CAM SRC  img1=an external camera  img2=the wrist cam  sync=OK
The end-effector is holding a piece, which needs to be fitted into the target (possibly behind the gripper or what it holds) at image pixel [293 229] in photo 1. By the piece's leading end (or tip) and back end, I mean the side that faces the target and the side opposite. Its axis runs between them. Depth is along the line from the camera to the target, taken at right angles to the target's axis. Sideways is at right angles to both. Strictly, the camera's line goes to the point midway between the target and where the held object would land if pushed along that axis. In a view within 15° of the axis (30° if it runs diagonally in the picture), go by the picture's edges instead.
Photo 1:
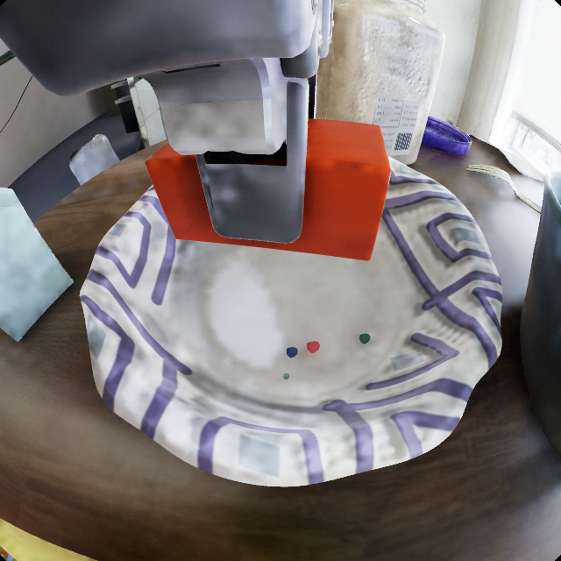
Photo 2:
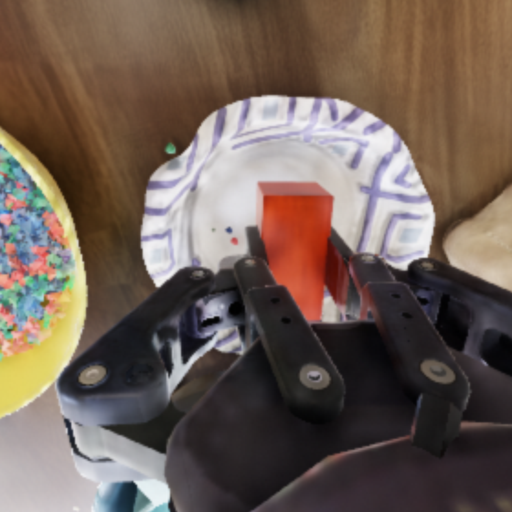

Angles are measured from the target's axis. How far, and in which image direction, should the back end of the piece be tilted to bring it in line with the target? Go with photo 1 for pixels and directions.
3.0° to the right
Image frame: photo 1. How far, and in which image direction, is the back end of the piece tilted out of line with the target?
3.0° to the left
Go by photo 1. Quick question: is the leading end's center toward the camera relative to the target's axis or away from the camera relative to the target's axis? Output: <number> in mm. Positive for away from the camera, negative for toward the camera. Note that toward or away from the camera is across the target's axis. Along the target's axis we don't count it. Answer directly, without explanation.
-0.5
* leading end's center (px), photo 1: (275,217)
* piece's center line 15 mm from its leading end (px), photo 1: (272,176)
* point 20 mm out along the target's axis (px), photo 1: (294,177)
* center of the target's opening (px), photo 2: (284,244)
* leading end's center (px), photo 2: (283,238)
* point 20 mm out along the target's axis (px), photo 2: (291,261)
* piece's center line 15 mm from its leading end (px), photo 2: (289,250)
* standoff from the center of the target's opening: 5.5 mm
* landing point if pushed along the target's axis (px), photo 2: (281,234)
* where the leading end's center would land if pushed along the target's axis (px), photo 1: (276,230)
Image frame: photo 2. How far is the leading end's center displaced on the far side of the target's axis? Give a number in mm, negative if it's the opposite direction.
-5.6
